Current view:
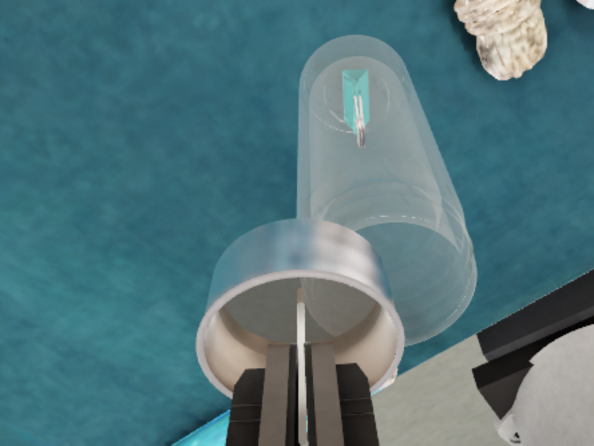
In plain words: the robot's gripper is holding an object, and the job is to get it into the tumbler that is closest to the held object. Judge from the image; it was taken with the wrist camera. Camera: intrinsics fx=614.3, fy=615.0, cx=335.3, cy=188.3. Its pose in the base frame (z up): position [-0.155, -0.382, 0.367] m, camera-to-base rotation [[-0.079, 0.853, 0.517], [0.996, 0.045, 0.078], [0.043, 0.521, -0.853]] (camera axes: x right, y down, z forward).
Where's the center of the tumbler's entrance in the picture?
[390, 287]
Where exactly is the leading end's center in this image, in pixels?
[300, 288]
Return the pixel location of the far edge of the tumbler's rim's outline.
[393, 343]
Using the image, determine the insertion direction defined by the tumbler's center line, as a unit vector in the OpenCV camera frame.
[-0.04, -0.52, 0.85]
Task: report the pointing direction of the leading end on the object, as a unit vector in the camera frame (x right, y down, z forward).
[-0.06, -0.55, 0.83]
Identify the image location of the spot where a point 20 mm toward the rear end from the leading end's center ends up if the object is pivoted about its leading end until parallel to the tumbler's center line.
[300, 342]
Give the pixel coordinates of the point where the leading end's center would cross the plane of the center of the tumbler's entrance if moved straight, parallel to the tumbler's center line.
[301, 214]
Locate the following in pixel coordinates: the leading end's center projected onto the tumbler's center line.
[404, 365]
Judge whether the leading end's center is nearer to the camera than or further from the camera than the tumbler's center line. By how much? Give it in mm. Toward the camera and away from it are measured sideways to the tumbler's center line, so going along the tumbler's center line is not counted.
33.8 mm nearer
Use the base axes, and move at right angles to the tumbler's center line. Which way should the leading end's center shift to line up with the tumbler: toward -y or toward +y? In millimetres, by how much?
32.5 mm +y
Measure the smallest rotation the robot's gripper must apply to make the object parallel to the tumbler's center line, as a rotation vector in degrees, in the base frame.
[1, -2, 0]
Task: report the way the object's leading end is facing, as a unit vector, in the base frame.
[-0.04, -0.02, -1.00]
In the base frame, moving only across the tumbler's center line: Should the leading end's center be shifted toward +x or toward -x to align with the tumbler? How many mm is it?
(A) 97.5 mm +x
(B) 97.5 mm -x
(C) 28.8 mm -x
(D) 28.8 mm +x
D
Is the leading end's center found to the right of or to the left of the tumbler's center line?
Left
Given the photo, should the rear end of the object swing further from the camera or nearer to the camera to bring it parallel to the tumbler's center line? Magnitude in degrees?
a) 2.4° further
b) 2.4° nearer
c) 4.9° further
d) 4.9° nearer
b
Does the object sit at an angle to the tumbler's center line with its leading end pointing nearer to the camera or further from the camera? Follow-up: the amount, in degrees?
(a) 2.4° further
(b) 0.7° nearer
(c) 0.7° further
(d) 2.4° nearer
d
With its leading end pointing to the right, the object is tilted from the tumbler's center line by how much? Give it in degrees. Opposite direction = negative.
-0.6
